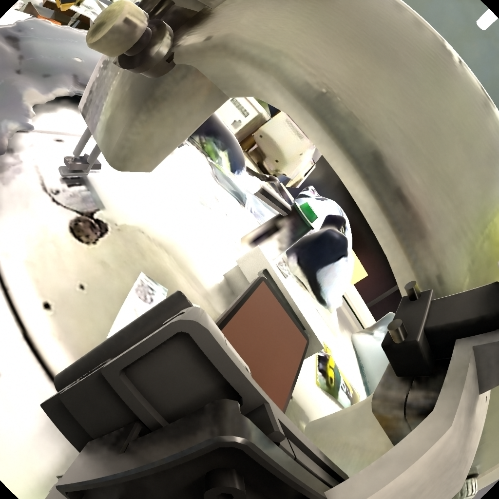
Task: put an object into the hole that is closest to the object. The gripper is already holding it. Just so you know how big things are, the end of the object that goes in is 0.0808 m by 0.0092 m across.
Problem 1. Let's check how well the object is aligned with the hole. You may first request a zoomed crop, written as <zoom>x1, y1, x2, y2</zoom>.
<zoom>200, 250, 360, 410</zoom>
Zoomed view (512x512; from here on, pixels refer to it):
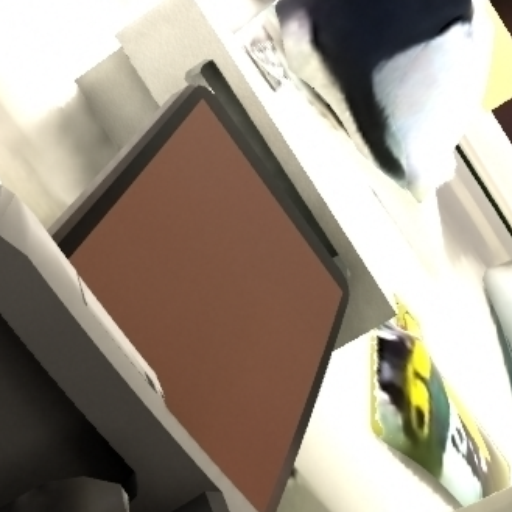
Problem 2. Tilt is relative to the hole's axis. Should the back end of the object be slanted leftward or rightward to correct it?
It should be slanted rightward.
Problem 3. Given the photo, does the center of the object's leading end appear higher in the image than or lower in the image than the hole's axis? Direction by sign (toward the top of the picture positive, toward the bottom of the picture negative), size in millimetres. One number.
-1
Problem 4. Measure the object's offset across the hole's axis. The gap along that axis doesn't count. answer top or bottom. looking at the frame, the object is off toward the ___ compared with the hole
bottom
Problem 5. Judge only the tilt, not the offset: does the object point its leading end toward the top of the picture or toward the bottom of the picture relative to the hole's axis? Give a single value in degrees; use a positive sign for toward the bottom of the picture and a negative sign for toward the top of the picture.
-19
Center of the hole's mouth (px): (268, 178)
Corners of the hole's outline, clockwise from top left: (181, 74), (210, 55), (353, 277), (323, 294)
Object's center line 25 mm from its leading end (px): (244, 241)
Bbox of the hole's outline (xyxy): [181, 55, 353, 294]
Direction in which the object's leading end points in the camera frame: [0.39, -0.31, 0.87]
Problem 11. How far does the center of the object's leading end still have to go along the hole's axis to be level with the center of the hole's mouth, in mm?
Can't tell exactly from nearly end-on: about 10 to 34 mm. A side view would settle it.
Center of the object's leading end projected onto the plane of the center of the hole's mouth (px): (273, 181)
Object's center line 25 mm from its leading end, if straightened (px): (264, 213)
